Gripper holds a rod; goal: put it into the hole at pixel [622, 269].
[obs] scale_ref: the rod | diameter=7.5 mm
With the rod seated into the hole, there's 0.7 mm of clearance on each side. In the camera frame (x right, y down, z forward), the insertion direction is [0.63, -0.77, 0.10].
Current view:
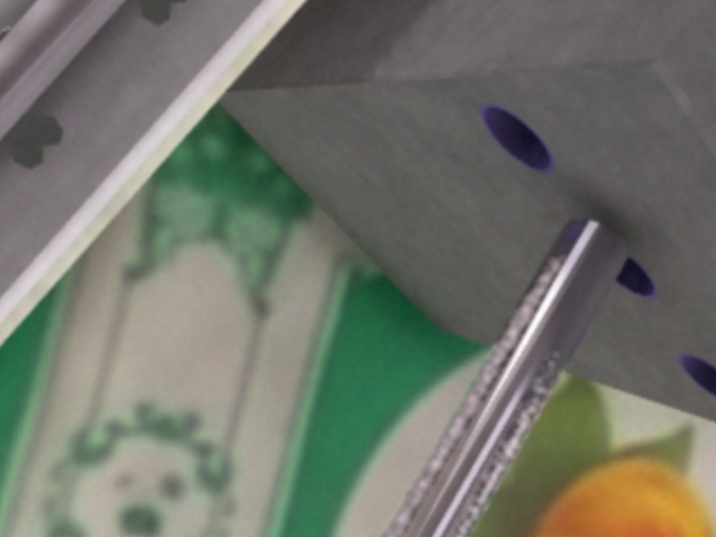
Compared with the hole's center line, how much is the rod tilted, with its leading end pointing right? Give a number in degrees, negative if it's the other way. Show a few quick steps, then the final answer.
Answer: Leading end at [595, 243]
30 mm back along its center line: [459, 478]
If it were straight, that would be at [414, 464]
The difference has a component of 44.2 px right
At about 10.06 px/mm, that's 44.2 / 10.06 = 4.4 mm
Its back end leans asin(4.4 / 30) = 8° that way, so its leading end points left
So: -8

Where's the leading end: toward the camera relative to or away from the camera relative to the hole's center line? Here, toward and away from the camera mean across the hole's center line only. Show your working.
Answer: Leading end at [595, 243], hole at [622, 269]
Gap along the axis ≈ 2.9 mm
Pushed straight in, it lands at [612, 222]
Its miss has a component of 29.4 px toward the camera
Scale that way ≈ 3.23 px/mm
Offset = 29.4 / 3.23 = 9.1 mm
So: Toward

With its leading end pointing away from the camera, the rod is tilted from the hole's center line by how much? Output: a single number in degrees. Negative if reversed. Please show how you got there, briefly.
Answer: If it were straight, the rod would be seen about 71° from end-on
It's seen about 58° from end-on
Its back end leans 71 - 58 = 13° toward the camera, so its leading end points away from the camera
So: 13

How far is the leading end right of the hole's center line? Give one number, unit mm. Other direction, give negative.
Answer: -4.1

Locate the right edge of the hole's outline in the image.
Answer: [652, 294]

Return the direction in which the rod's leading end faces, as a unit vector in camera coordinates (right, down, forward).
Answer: [0.48, -0.82, 0.31]

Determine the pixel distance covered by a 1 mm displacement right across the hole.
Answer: 8.9
